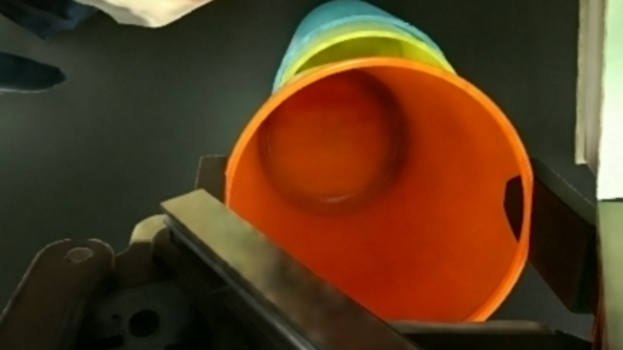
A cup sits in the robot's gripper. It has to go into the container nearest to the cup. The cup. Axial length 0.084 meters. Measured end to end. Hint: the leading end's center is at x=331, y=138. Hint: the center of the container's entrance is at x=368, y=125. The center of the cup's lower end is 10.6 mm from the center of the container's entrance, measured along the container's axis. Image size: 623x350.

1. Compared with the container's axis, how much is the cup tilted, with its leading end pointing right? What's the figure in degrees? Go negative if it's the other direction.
-6
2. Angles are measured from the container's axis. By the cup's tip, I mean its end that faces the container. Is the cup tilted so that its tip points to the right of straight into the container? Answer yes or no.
no
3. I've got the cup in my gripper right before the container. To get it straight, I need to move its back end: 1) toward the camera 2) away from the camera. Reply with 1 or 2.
2
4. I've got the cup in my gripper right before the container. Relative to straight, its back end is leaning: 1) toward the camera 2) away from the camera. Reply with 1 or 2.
1
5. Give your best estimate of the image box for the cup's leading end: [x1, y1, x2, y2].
[263, 70, 399, 204]
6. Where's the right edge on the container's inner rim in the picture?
x=462, y=103
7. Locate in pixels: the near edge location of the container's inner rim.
x=346, y=39
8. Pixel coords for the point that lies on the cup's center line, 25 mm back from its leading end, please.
x=341, y=154
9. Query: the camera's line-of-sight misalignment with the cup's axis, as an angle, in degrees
15
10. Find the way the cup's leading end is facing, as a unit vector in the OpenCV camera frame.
[0.00, -0.12, 0.99]
